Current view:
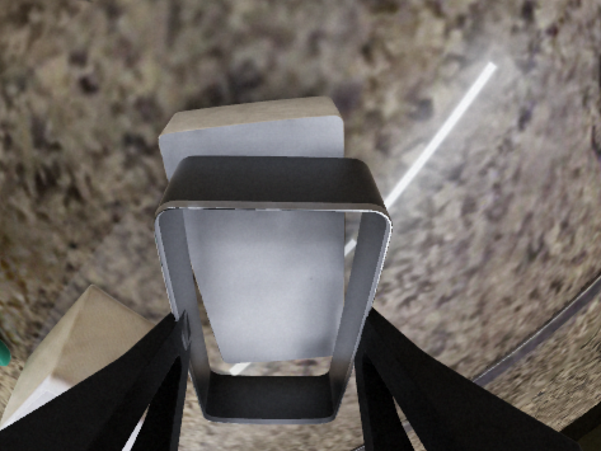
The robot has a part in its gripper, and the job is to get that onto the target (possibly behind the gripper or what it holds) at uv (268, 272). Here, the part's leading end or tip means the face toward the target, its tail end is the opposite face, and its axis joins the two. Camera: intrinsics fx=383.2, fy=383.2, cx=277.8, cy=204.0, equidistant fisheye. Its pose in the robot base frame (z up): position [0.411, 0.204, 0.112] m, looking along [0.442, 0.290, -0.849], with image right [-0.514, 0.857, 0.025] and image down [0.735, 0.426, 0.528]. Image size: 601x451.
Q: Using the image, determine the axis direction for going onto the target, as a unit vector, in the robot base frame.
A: [0.00, 0.00, -1.00]

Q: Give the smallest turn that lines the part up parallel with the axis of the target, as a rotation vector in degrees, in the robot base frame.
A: [0, -2, 0]

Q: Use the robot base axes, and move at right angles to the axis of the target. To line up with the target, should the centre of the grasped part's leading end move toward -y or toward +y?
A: -y

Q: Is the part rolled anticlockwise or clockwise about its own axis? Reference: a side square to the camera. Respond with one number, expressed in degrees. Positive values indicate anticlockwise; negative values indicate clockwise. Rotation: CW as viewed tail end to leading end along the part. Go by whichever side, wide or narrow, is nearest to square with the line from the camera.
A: 0

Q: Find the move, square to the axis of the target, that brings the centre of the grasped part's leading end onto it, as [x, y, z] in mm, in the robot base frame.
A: [-7.2, -4.9, 0.0]

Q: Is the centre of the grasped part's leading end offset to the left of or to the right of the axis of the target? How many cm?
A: Right, 0.1 cm

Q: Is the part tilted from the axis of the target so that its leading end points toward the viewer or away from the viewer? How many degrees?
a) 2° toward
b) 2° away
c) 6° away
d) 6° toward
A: a

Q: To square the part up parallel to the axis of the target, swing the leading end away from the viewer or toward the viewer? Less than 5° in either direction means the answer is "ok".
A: ok

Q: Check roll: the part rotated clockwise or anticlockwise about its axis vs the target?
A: Clockwise

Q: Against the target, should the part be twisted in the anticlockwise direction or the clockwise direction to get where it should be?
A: anticlockwise

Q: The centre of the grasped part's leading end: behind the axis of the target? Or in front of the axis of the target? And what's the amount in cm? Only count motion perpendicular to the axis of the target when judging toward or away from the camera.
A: Behind, 0.9 cm

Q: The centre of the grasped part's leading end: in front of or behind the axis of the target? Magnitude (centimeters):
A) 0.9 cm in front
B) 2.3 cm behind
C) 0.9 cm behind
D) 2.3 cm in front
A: C
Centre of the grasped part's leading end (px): (270, 297)
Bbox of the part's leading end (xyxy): [172, 155, 373, 375]
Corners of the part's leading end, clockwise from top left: (172, 155), (373, 158), (329, 375), (209, 374)
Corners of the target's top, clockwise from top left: (154, 132), (345, 112), (342, 355), (222, 364)
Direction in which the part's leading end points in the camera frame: [-0.01, -0.55, 0.83]
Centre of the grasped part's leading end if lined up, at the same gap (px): (269, 278)
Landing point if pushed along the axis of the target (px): (270, 291)
